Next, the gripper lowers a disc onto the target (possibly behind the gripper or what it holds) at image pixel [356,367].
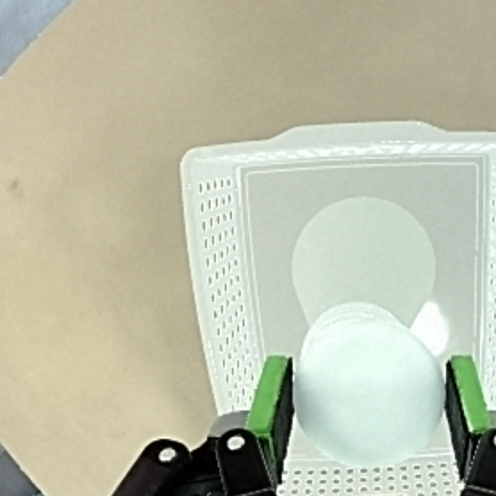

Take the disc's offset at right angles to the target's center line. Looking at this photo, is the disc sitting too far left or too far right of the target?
It's sitting too far right.
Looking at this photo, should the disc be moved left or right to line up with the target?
It should be moved left.
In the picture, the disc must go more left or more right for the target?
More left
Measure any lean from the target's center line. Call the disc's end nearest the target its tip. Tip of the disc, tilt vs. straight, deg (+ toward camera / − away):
-17.5°
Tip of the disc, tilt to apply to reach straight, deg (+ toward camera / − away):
17.5°
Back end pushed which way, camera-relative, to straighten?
Away from the camera.
